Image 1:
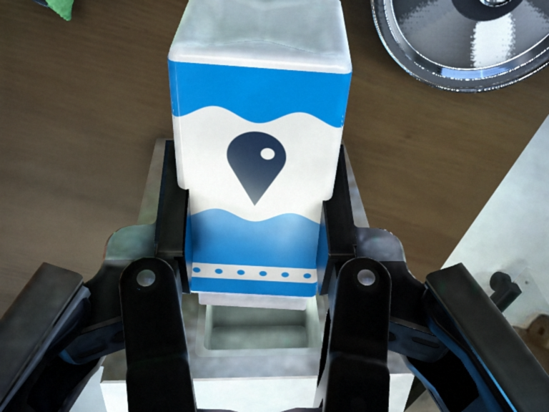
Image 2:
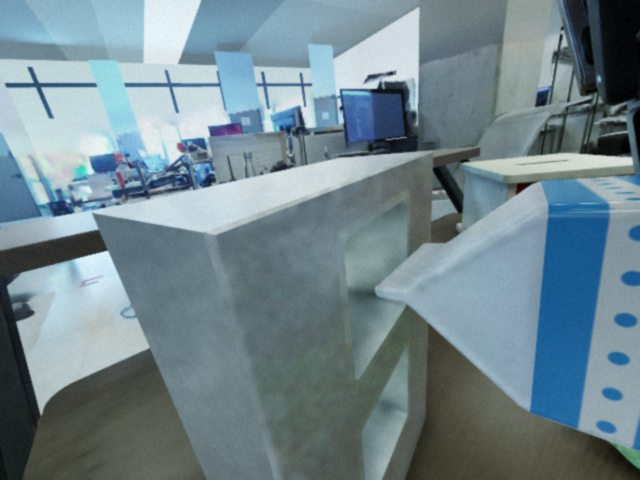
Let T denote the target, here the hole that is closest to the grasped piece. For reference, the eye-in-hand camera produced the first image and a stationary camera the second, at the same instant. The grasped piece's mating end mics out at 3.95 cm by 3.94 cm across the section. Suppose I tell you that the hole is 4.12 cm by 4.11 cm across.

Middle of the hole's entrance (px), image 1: [261, 304]
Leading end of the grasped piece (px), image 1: [252, 305]
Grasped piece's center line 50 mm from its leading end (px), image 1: [256, 200]
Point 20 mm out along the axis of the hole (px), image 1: [263, 264]
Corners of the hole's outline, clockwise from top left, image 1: [208, 266], [311, 265], [323, 347], [203, 350]
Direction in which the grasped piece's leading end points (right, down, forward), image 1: [-0.05, 0.75, 0.66]
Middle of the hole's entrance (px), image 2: [384, 281]
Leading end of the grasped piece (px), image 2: [402, 264]
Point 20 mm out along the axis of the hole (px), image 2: [458, 297]
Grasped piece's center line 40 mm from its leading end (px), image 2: [599, 286]
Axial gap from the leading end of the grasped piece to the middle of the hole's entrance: 4.3 mm
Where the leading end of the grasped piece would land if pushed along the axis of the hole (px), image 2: [388, 262]
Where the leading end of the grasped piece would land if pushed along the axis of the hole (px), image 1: [252, 313]
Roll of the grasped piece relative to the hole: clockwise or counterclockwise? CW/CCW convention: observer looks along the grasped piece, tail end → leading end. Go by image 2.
Clockwise
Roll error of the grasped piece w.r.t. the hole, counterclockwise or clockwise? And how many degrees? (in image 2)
Clockwise, 5 degrees
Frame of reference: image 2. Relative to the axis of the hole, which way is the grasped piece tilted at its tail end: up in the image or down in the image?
Up
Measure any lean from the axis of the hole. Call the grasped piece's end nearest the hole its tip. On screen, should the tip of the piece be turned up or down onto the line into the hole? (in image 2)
up
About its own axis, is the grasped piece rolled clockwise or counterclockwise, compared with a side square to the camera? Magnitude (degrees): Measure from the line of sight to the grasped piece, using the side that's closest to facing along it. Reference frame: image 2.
Counterclockwise, 22 degrees
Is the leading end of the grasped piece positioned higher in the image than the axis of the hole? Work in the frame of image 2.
Yes
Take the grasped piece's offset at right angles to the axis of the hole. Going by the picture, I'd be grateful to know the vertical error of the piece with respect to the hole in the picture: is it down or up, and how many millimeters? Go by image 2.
Up, 5.7 mm
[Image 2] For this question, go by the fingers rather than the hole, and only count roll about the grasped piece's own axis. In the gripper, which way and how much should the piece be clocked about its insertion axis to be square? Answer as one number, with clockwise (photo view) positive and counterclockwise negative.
-5°
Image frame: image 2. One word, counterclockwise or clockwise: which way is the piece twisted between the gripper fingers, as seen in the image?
clockwise
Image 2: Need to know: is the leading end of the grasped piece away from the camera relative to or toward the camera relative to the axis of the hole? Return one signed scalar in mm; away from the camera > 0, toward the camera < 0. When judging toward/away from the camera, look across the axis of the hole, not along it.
0.9
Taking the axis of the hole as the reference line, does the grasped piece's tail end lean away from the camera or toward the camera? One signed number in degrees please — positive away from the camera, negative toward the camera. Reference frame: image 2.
-3
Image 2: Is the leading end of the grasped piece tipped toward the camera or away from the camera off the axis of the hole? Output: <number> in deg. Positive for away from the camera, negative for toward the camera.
3
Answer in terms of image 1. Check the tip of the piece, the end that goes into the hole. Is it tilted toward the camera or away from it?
Away from it
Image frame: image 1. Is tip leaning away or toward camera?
away
